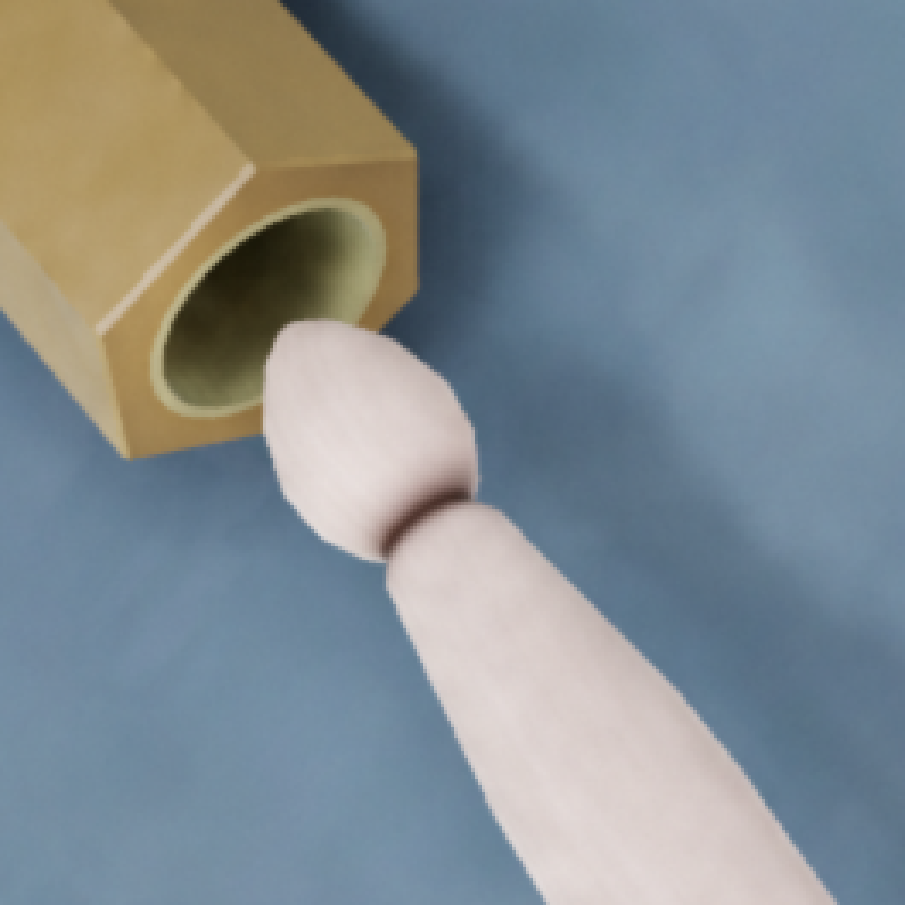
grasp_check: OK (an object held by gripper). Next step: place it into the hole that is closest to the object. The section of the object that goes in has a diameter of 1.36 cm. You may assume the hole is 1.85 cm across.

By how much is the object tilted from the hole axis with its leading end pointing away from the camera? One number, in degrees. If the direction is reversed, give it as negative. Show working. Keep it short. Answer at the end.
If it were straight, the object would be seen about 60° from end-on
It's seen about 56° from end-on
Its rear end leans 60 - 56 = 4° nearer to the camera, so its leading end points further from the camera
=> +4

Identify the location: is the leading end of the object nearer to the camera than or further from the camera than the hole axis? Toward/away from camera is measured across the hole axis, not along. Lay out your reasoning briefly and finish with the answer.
Leading end at (289, 331), hole at (271, 311)
Gap along the axis ≈ 3.1 mm
Pushed straight in, it lands at (264, 301)
Its miss has a component of 11.7 px nearer to the camera
Scale that way ≈ 7.5 px/mm
Offset = 11.7 / 7.5 = 1.6 mm
=> nearer
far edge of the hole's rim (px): (314, 360)
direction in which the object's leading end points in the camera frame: [-0.55, -0.77, 0.33]
